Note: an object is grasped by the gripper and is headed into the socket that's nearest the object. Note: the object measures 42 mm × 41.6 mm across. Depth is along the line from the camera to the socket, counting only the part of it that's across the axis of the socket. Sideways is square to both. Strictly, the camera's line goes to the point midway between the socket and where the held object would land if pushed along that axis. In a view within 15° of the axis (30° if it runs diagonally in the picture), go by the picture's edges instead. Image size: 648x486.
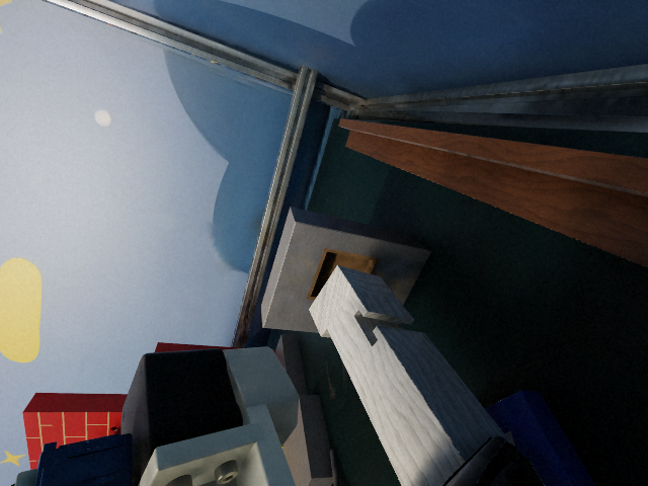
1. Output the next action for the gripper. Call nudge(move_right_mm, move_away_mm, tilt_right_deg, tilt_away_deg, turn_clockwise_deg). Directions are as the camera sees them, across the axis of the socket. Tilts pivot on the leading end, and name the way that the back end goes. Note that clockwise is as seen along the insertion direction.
nudge(3.3, 7.4, -5, -9, -11)
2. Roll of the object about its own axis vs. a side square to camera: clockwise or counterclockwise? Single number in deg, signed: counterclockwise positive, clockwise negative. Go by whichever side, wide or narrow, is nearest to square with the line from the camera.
34
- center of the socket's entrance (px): (343, 278)
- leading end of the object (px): (345, 292)
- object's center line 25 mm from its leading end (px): (360, 317)
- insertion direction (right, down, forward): [-0.21, -0.46, 0.86]
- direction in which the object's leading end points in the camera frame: [-0.35, -0.54, 0.77]
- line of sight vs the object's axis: 50°
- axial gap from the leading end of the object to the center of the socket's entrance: 25.1 mm
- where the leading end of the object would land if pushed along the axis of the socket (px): (336, 273)
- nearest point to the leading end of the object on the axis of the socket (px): (352, 297)
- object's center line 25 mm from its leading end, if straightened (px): (355, 315)
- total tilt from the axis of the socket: 10°
